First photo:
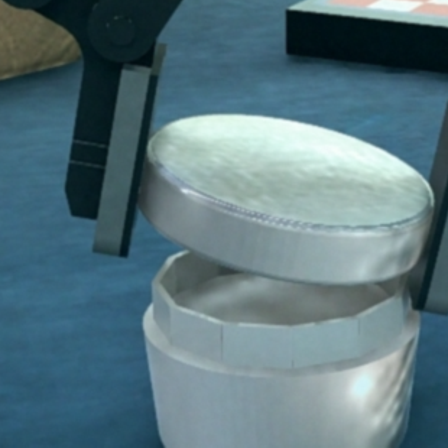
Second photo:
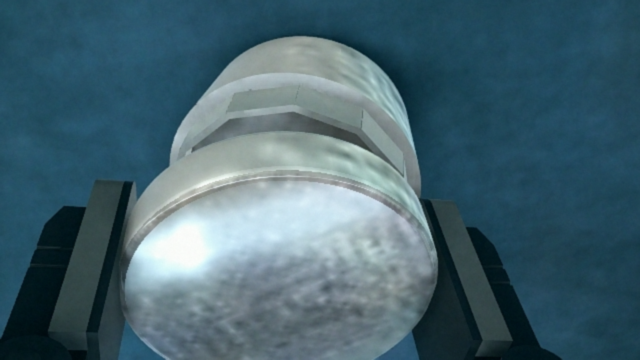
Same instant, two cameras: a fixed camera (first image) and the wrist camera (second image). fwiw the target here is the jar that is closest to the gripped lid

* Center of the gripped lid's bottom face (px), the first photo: (280, 222)
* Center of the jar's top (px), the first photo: (281, 276)
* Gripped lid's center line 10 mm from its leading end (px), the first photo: (290, 174)
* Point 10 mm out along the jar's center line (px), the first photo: (281, 228)
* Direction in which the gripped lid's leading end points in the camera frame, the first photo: [-0.21, 0.92, 0.33]
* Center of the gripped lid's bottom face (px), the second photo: (278, 250)
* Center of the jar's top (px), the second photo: (288, 212)
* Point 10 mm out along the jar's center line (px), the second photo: (280, 244)
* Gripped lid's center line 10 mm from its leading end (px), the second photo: (281, 290)
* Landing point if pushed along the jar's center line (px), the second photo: (287, 213)
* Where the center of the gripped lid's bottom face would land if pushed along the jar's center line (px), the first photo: (281, 276)

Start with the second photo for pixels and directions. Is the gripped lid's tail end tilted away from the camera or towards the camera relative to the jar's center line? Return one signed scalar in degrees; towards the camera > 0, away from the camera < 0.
-1

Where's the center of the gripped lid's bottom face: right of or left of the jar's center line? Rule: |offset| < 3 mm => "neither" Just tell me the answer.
neither

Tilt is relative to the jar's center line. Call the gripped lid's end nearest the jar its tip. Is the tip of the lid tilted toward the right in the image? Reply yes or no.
no

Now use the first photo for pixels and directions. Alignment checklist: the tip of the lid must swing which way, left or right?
right

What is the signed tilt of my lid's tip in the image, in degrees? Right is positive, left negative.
-12°
